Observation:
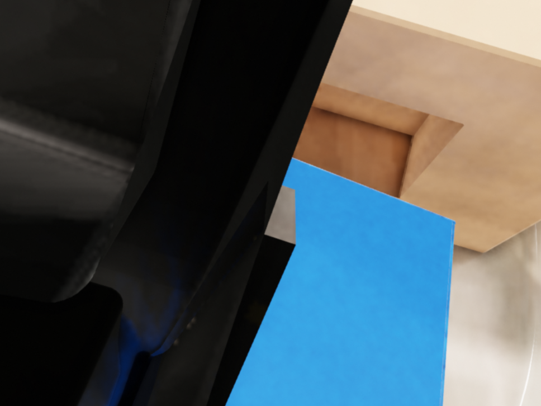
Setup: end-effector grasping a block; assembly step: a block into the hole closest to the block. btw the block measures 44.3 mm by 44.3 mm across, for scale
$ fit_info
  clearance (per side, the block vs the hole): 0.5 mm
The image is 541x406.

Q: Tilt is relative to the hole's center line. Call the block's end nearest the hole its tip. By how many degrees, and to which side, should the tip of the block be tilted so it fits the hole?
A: 3° to the right
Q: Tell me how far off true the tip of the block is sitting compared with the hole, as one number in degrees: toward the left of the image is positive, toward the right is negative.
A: 3°
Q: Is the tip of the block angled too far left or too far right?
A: Too far left
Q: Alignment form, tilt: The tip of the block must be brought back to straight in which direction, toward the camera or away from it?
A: The tip must be brought back 12° toward the camera.
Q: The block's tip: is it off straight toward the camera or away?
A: Away, by 12°.
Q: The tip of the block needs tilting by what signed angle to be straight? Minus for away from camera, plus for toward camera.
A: +12°
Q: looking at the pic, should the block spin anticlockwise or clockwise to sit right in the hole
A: anticlockwise
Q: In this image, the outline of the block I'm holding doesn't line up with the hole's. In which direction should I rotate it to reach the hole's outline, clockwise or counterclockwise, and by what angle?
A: Counterclockwise, 12°.
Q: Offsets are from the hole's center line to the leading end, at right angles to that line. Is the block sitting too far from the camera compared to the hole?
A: No
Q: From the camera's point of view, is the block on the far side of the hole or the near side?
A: The near side
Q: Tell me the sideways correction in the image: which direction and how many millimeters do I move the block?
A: Right, 0.7 mm
